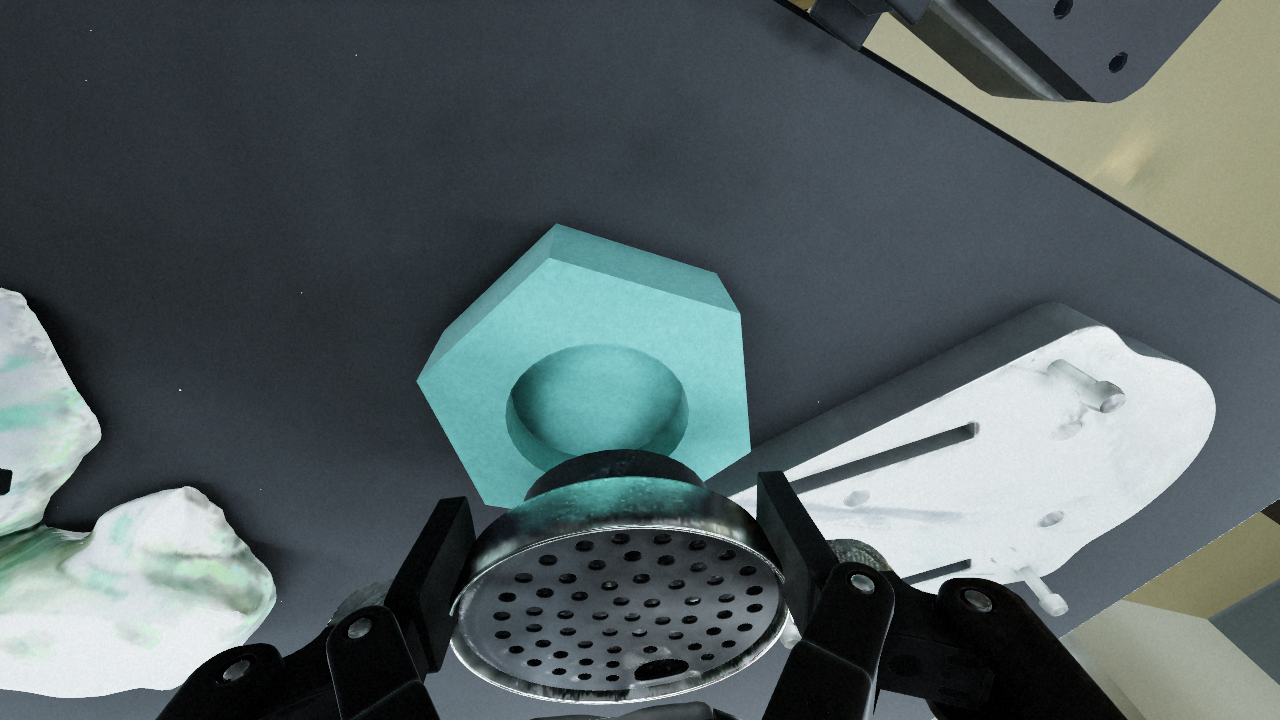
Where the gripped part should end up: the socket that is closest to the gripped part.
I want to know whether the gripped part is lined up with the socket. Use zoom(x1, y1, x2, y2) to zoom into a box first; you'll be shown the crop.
zoom(300, 200, 810, 710)
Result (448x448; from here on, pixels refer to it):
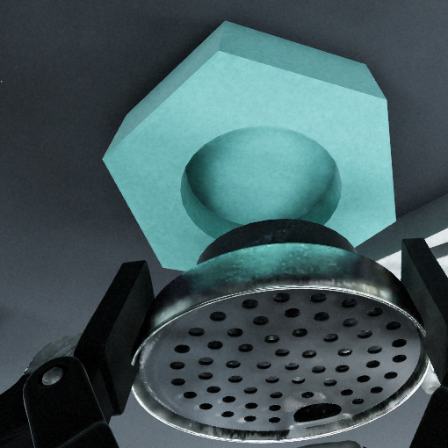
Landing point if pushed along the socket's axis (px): (275, 218)
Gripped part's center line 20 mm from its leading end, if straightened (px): (281, 326)
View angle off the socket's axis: 39.8°

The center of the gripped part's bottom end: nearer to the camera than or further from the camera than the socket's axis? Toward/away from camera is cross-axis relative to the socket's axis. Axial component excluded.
Further
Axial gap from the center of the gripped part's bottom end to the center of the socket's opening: 32 mm
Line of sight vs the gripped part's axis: 52.3°

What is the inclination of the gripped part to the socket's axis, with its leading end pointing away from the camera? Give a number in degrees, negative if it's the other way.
-1.4

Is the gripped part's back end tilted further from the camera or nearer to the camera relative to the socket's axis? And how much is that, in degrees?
1.4° further
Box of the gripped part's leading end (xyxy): [194, 218, 360, 325]
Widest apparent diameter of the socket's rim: 161 px
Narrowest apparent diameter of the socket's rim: 123 px
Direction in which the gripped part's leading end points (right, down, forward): [-0.09, -0.56, 0.83]
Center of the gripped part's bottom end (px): (278, 277)
